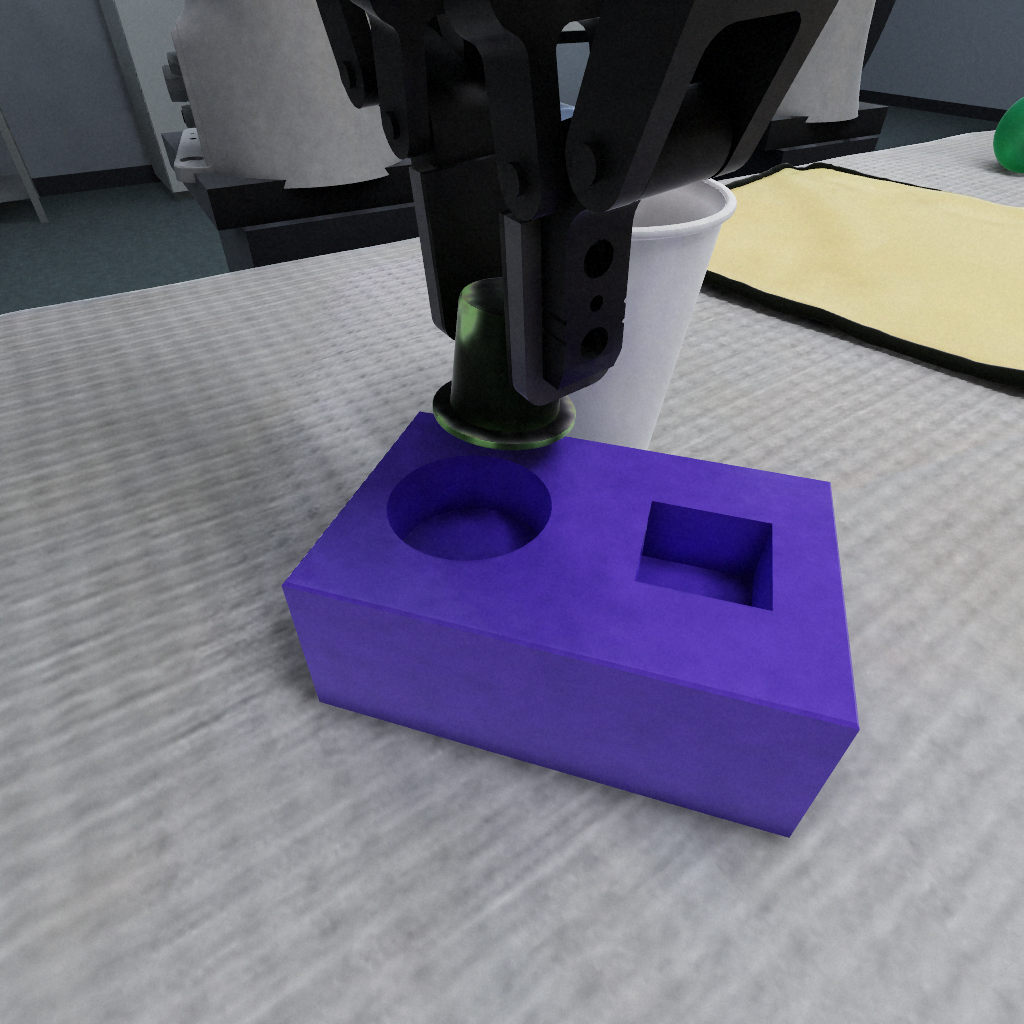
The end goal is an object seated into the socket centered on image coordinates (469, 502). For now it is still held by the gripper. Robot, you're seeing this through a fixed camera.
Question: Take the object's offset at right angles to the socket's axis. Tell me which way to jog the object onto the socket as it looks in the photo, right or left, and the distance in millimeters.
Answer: Left, 8 millimeters

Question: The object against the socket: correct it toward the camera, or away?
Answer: toward the camera

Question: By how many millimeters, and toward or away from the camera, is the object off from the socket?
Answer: 22 mm away from the camera.

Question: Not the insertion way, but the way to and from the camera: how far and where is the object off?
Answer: 22 mm too far from the camera

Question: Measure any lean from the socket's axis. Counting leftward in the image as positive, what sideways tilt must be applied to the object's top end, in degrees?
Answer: 4.6°

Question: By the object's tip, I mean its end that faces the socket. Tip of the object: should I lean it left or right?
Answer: Right.
